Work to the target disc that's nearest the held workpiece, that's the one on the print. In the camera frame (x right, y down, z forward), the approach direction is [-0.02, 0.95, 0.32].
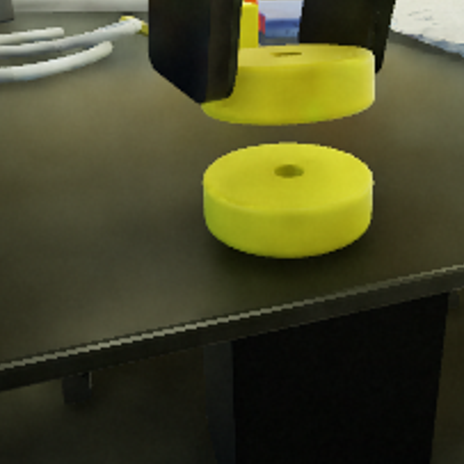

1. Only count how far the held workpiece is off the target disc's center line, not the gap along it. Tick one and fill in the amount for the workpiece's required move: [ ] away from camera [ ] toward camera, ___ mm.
Toward camera, 2.9 mm
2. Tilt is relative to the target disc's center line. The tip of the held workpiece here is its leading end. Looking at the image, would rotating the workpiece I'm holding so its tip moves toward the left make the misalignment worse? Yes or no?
No
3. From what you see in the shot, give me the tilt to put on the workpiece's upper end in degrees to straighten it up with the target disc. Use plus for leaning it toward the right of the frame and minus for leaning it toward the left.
3°
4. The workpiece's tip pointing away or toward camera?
toward
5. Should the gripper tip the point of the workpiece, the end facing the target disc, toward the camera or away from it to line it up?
Away from it
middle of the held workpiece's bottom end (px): (288, 105)
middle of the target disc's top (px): (288, 170)
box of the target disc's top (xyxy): [203, 141, 373, 208]
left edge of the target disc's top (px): (203, 170)
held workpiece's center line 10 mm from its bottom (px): (286, 58)
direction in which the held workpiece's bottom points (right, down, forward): [0.04, 0.97, 0.25]
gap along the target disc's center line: 13.7 mm
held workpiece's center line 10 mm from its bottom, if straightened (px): (289, 58)
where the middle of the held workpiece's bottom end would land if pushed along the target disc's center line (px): (288, 165)
